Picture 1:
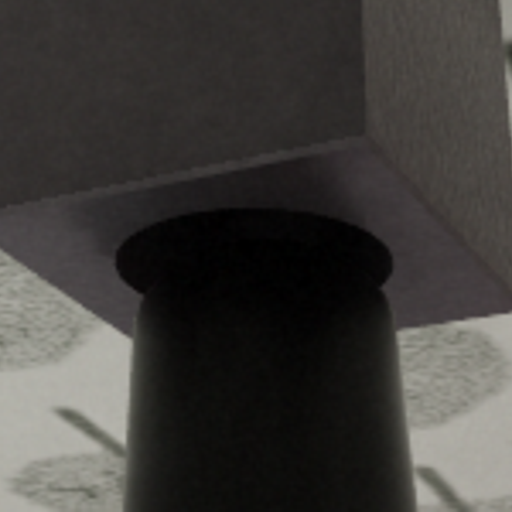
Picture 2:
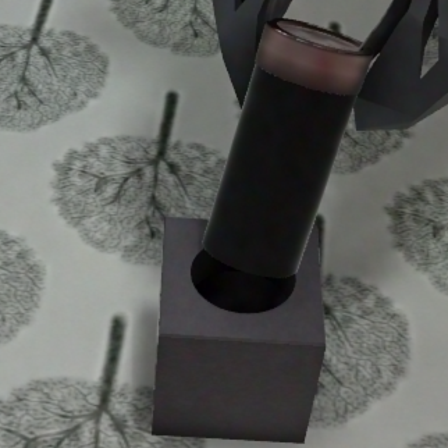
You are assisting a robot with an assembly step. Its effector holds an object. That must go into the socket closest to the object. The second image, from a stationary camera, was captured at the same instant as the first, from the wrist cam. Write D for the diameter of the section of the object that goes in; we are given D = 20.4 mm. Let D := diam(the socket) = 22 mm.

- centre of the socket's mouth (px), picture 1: [253, 266]
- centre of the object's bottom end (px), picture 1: [264, 338]
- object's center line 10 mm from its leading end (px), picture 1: [267, 438]
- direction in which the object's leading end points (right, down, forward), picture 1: [0.01, -0.51, 0.86]
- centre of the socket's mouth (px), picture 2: [243, 274]
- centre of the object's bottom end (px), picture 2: [250, 255]
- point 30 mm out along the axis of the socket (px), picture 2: [258, 163]
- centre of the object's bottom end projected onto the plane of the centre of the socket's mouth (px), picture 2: [247, 275]
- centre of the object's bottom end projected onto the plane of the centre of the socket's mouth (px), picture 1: [264, 265]
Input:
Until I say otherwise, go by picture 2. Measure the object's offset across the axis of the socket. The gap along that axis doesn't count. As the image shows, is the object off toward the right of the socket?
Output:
Yes
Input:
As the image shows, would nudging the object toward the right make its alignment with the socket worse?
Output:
Yes
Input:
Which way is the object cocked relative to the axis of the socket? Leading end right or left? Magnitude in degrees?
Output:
9 degrees left
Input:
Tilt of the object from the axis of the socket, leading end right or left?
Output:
left
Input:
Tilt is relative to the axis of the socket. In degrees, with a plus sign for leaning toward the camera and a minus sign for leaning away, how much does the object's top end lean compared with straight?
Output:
-24°
